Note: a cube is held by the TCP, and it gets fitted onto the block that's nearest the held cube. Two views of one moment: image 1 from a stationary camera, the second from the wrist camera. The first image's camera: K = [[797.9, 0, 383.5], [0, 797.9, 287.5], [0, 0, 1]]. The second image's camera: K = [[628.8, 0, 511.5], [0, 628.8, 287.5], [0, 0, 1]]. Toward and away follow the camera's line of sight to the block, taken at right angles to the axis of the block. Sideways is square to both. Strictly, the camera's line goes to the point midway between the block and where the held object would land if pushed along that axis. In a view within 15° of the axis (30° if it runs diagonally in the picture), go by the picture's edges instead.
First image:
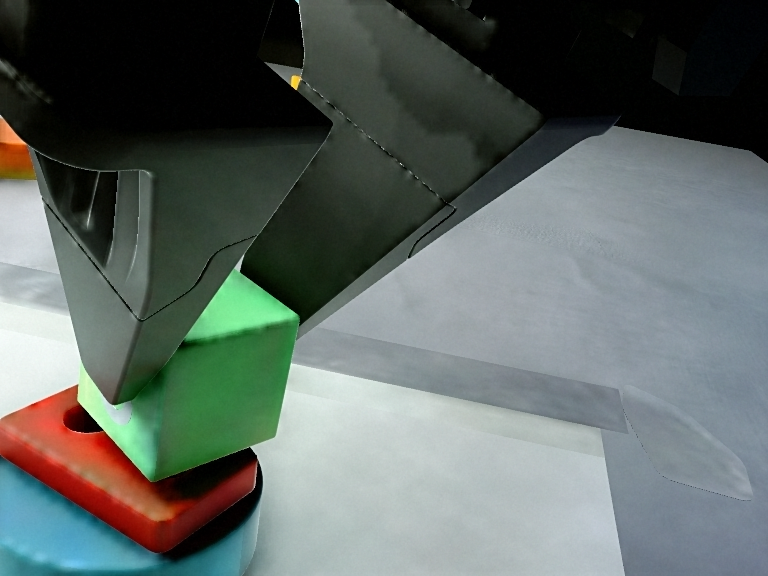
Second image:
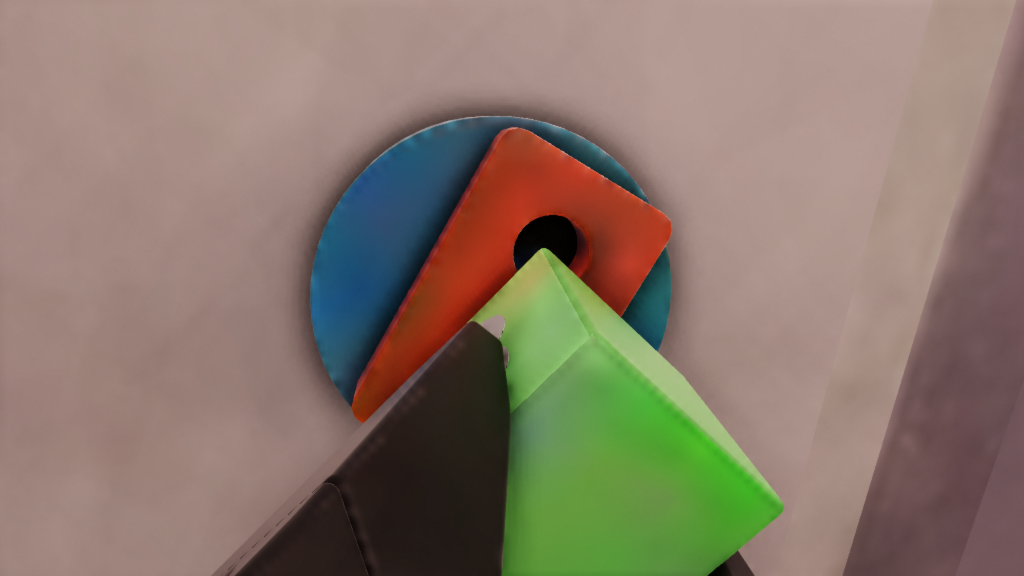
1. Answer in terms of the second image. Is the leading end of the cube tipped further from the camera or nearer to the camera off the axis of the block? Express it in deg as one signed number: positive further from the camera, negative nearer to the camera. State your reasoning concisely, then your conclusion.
If it were straight, the cube would be seen about 26° from end-on
It's seen about 29° from end-on
Its back end leans 29 - 26 = 3° further from the camera, so its leading end points nearer to the camera
So: -3
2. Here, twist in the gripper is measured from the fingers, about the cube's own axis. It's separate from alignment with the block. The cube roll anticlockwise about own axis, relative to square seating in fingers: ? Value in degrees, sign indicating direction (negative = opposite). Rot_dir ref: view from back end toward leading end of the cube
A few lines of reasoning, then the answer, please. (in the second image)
Across its leading end, its midline runs from (471, 454) to (617, 313)
Square in the fingers, that would run from (474, 456) to (614, 311)
So it's rolled about 2° clockwise
So: -2
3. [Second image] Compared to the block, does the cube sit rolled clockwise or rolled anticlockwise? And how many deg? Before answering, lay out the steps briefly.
Across its leading end, its midline runs from (471, 454) to (617, 313)
Matched to the block, that would run from (489, 465) to (599, 300)
So it's rolled about 13° clockwise
So: Clockwise, 13 degrees
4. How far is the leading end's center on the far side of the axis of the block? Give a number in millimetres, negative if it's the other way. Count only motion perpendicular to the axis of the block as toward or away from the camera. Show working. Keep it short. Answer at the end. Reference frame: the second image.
The second image: leading end at (542, 385), block at (512, 320)
The first image: leading end at (177, 420), block at (128, 437)
Let g be the gap along the axis, d the offset away from the second image's camera, and s the offset to the right in the second image
s ≈ -0.2 mm
In the second image it looks 9.3 mm out along the axis: 0.34 g + 0.94 d = 9.3
In the first image it looks 3.0 mm out along the axis: 0.83 g + 0.09 d + 0.55 s = 3.0
Solving: g = 2.8 mm, d = 8.9 mm
So: 8.9
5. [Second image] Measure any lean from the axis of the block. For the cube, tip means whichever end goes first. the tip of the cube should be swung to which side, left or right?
left
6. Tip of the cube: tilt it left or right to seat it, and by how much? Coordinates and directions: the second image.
Left by 4°
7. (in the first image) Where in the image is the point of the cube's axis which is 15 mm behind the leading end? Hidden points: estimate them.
(186, 353)
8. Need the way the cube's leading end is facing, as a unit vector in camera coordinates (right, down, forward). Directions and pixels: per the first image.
[-0.22, 0.88, 0.41]
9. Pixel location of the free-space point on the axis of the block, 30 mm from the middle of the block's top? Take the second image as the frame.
(566, 429)
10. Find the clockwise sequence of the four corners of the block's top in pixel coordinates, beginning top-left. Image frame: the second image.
(511, 117), (682, 223), (513, 493), (342, 418)
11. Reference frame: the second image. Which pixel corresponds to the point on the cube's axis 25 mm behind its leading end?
(582, 512)
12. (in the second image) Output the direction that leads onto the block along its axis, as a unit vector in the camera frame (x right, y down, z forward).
[-0.15, -0.26, 0.95]
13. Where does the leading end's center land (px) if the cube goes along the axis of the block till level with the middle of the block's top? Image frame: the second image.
(538, 377)
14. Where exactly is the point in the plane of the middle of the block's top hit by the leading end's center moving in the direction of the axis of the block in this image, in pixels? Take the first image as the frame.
(176, 433)
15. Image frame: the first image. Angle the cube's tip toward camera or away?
toward
